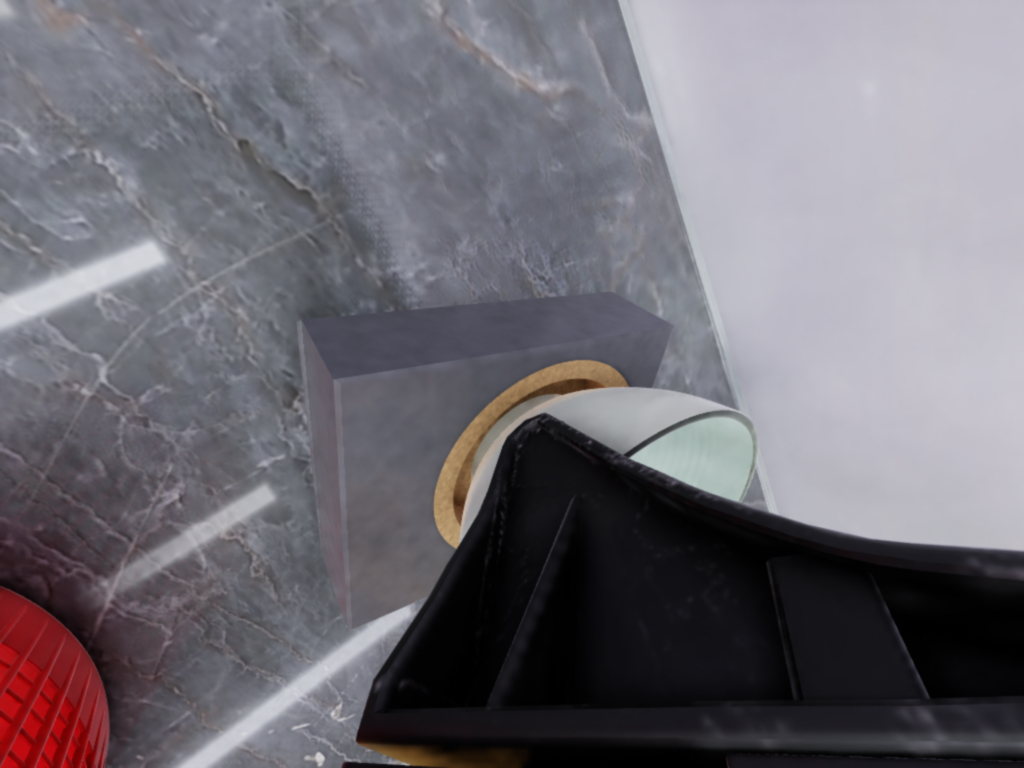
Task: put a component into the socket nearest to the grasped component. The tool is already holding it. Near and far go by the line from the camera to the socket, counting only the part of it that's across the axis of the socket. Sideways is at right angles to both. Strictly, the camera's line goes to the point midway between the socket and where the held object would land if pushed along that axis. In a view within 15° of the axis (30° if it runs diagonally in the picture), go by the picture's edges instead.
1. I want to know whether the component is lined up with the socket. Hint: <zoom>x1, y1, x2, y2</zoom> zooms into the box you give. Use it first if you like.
<zoom>320, 290, 720, 690</zoom>
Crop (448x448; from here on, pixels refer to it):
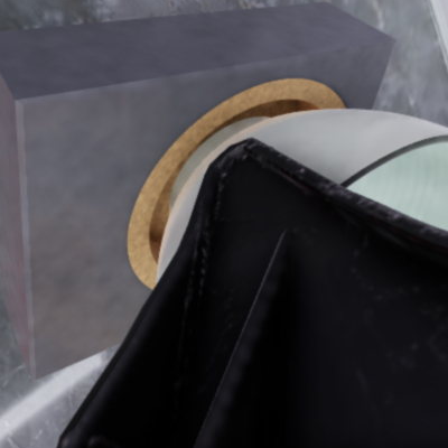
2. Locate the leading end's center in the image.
[235, 180]
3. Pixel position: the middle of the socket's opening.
[249, 196]
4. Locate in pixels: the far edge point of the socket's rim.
[286, 236]
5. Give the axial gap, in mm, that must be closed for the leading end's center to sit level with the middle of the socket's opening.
2 mm
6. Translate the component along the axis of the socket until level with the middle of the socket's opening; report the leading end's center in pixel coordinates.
[231, 177]
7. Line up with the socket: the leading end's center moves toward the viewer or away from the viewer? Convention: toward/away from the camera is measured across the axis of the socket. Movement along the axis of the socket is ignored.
away
